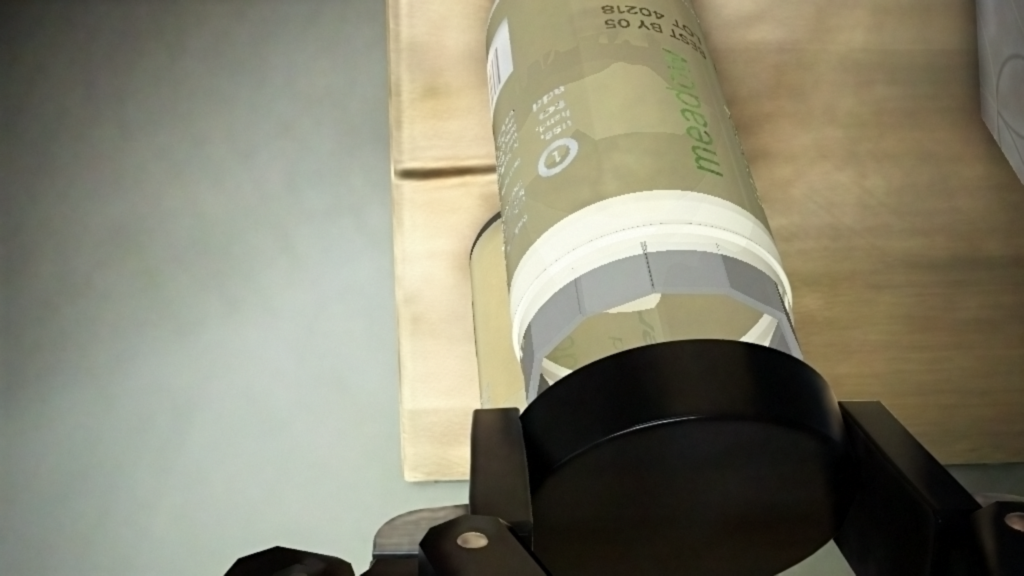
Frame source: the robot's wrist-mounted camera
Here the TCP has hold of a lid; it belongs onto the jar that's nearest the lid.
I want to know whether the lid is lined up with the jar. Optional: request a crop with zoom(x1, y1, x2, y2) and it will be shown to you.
zoom(430, 106, 900, 576)
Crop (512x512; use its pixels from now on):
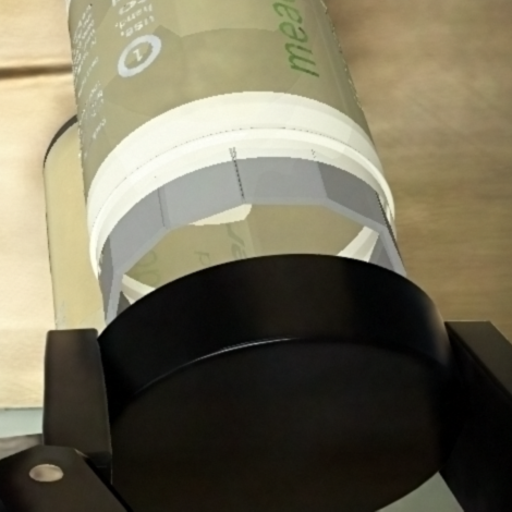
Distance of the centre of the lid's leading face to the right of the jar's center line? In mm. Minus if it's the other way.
-1
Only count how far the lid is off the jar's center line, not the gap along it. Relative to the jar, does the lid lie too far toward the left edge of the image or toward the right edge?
It lies too far toward the left edge.
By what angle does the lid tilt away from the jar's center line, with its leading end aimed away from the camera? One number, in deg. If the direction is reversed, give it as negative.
0
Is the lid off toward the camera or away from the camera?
toward the camera
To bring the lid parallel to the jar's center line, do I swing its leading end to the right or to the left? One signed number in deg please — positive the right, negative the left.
0
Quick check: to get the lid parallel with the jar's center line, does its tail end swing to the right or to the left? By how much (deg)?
0°
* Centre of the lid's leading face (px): (262,369)
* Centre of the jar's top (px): (254,299)
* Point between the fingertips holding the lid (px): (260,381)
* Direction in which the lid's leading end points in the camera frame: [-0.07, -0.72, 0.69]
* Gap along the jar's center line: 13 mm
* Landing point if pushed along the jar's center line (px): (247,297)
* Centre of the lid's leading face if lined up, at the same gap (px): (270,372)
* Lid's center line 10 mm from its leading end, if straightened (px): (275,430)
